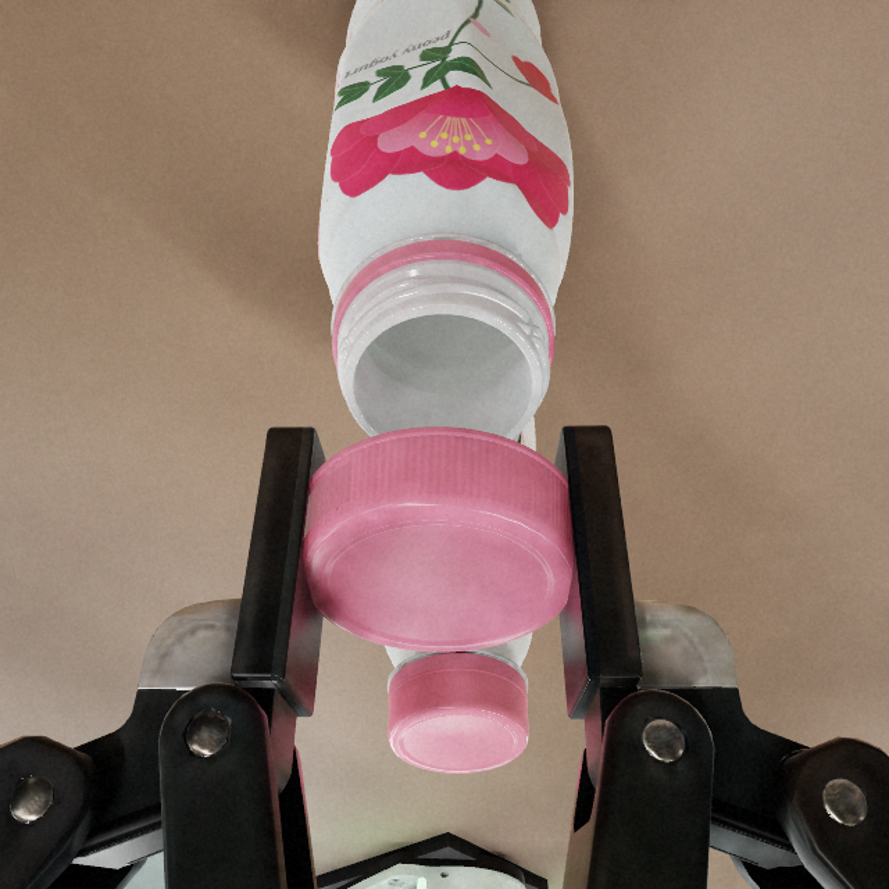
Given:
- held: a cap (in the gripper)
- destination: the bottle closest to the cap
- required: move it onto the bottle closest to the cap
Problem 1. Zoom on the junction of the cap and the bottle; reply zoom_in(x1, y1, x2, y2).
zoom_in(150, 180, 700, 730)
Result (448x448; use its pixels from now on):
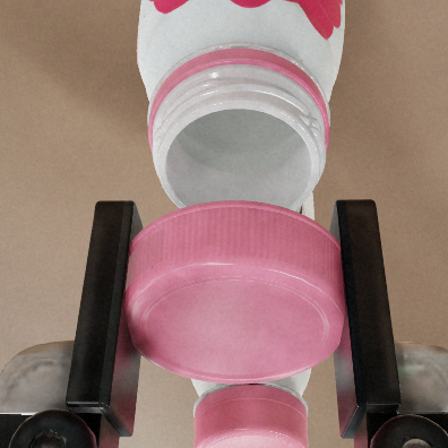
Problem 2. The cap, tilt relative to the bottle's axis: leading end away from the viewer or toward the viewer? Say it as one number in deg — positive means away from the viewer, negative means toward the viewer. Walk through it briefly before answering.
If it were straight, the cap would be seen about 48° from end-on
It's seen about 53° from end-on
Its rear end leans 53 - 48 = 5° away from the viewer, so its leading end points toward the viewer
=> -5
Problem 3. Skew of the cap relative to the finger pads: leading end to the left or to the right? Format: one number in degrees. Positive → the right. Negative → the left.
0
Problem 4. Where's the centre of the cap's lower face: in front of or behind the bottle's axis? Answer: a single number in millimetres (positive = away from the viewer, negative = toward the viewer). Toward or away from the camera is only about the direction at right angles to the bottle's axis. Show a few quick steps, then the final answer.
Leading end at x=235, y=276, bottle at x=238, y=170
Gap along the axis ≈ 26.7 mm
Pushed straight on, it lands at x=236, y=183
Its miss has a component of 12.9 px away from the viewer
Scale that way ≈ 3.65 px/mm
Offset = 12.9 / 3.65 = 3.5 mm
=> 3.5
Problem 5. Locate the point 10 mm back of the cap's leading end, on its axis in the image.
x=234, y=323
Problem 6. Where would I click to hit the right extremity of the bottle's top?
x=321, y=171
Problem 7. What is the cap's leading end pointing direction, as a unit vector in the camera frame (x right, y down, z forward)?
[0.01, -0.74, 0.67]
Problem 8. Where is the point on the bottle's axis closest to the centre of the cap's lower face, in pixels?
x=238, y=263
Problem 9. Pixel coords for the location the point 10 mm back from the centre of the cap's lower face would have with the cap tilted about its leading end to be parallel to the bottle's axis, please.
x=235, y=320
